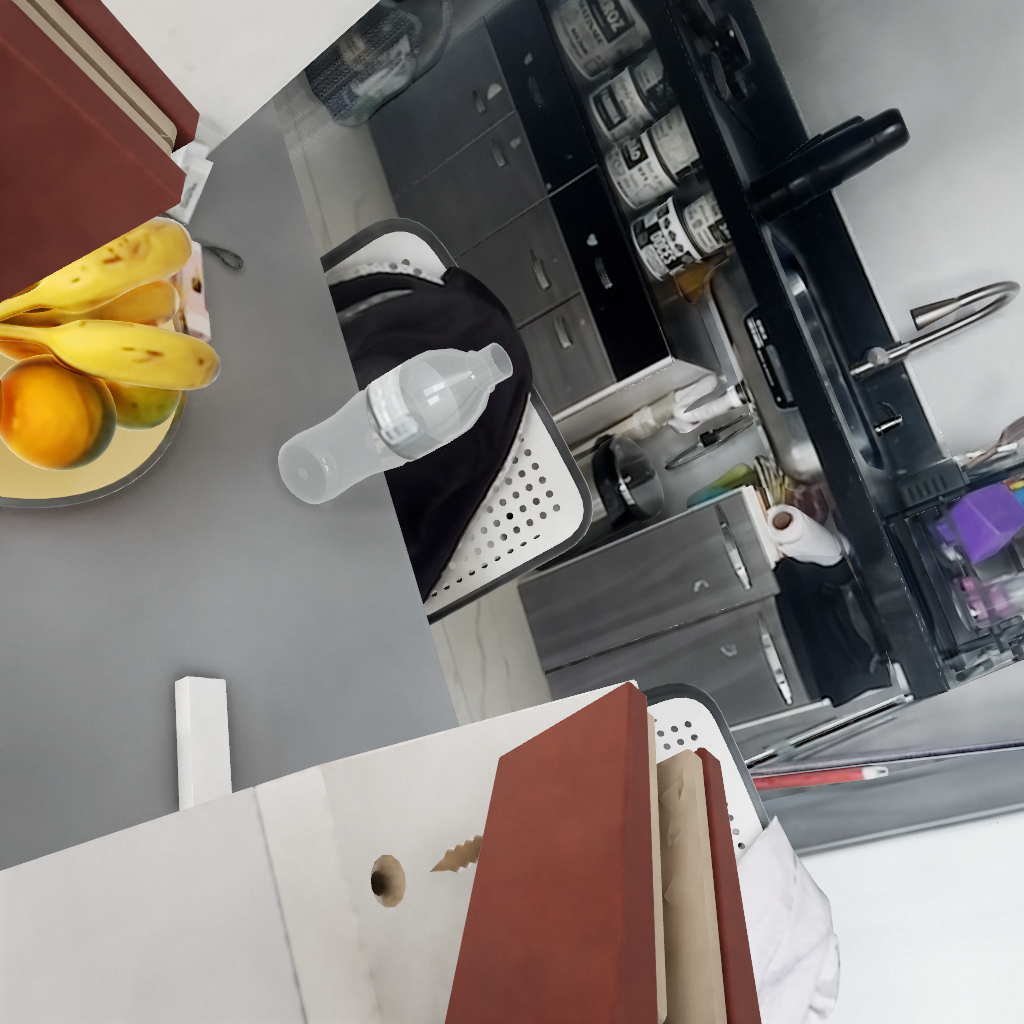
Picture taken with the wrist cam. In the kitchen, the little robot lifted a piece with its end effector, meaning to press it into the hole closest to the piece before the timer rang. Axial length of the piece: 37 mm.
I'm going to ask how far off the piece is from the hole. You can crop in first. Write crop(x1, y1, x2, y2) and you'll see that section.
crop(270, 780, 500, 1010)
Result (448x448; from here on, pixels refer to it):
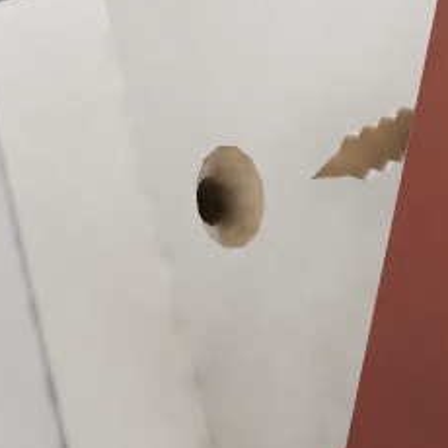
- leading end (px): [310, 179]
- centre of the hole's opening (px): [230, 196]
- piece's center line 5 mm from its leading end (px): [360, 155]
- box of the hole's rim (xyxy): [201, 153, 259, 240]
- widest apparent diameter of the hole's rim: 88 px
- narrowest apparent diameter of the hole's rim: 57 px
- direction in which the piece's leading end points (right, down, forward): [-0.76, 0.51, 0.40]
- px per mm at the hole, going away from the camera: 8.9
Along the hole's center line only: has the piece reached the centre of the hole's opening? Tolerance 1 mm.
no
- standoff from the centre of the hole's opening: 1.07 cm
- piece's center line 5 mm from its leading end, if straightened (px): [361, 167]
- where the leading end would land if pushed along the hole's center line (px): [207, 202]
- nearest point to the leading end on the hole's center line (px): [333, 173]
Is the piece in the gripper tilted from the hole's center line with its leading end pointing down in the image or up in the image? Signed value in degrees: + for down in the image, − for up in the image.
9.7
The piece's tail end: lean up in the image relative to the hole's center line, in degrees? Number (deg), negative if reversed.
9.7
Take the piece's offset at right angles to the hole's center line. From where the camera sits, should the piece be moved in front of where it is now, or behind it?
behind
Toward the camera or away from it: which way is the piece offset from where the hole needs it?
Toward
